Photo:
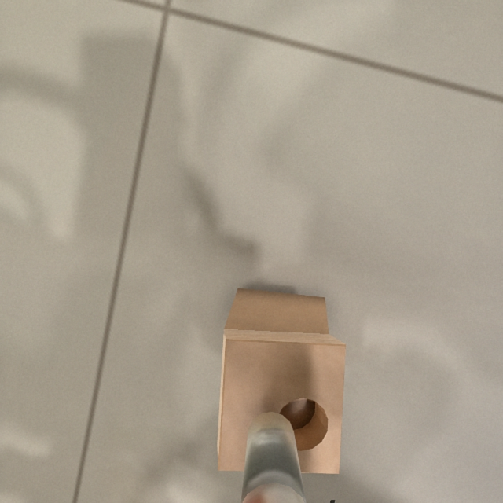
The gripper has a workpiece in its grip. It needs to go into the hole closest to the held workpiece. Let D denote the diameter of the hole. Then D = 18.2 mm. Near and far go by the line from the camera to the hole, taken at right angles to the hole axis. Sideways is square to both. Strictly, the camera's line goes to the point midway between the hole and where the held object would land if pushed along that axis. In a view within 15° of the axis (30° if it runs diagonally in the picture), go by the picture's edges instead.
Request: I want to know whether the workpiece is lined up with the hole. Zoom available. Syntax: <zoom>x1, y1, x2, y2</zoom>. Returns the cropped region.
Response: <zoom>160, 303, 360, 503</zoom>
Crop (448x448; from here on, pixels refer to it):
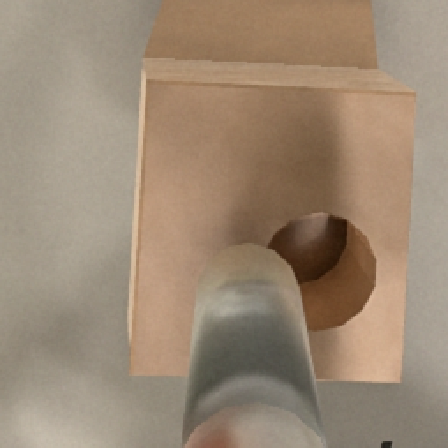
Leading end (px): (247, 293)
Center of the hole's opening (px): (318, 271)
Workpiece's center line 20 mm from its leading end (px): (249, 346)
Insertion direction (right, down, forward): [-0.08, 0.02, 1.00]
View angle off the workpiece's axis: 18°
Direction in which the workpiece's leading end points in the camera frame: [0.03, 0.02, 1.00]
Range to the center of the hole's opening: 18.8 cm
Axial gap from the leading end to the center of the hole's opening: 14 mm
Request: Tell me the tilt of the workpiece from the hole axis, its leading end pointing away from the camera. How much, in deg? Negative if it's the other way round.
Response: 2
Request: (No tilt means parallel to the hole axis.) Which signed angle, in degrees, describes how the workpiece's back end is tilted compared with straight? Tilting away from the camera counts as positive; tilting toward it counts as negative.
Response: -2°
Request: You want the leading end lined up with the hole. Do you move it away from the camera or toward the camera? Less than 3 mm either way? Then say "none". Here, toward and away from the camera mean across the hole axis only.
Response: Away
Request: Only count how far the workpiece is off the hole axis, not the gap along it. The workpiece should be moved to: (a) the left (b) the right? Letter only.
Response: b
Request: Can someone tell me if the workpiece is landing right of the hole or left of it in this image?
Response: It's landing left of it.
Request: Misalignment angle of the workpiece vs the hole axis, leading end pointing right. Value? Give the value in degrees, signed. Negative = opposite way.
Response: 5
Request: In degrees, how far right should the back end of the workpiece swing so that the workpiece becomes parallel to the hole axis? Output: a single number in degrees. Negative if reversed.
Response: 5
